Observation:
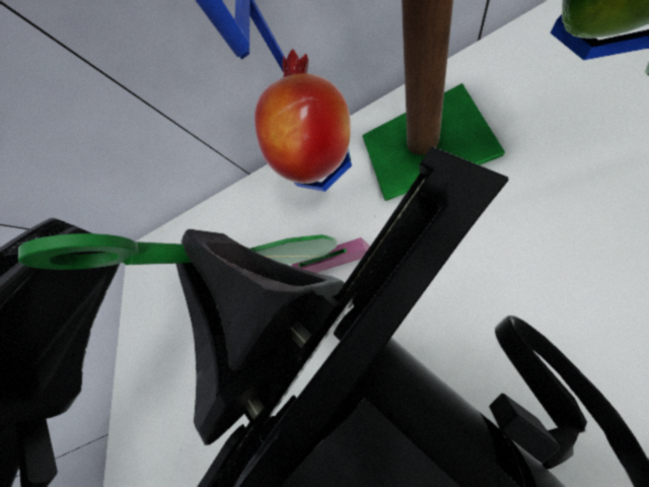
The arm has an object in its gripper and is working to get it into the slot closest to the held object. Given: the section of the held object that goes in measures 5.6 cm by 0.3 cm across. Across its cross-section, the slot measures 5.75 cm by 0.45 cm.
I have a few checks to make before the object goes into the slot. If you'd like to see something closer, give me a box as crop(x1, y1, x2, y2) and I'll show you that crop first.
crop(120, 50, 420, 350)
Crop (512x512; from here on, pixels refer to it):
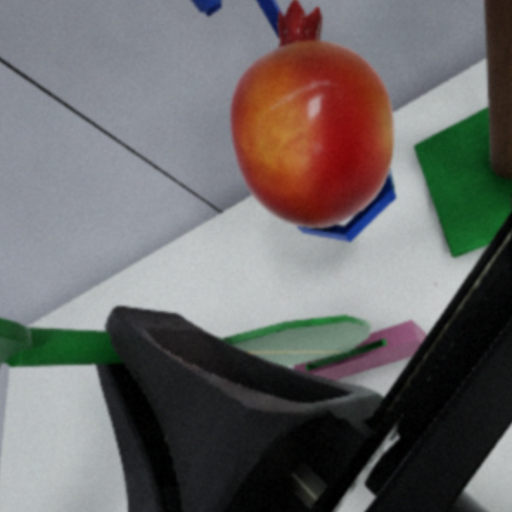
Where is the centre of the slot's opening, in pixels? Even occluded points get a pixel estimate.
(344, 355)
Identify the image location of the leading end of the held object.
(348, 349)
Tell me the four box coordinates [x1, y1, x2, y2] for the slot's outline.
[307, 339, 383, 370]
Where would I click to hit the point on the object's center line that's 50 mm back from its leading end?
(307, 349)
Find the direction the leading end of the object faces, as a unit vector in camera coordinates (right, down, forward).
[0.43, 0.05, 0.90]
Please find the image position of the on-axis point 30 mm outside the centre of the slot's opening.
(322, 348)
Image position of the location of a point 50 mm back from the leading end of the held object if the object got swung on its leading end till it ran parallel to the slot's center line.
(309, 334)
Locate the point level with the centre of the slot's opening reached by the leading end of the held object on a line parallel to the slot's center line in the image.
(351, 350)
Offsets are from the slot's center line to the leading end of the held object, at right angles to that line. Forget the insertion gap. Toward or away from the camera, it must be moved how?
Away from the camera
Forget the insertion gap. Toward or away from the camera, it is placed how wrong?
Too much toward the camera
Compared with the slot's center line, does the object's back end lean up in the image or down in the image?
Down
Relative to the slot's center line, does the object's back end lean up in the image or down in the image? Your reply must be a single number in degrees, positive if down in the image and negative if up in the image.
+9
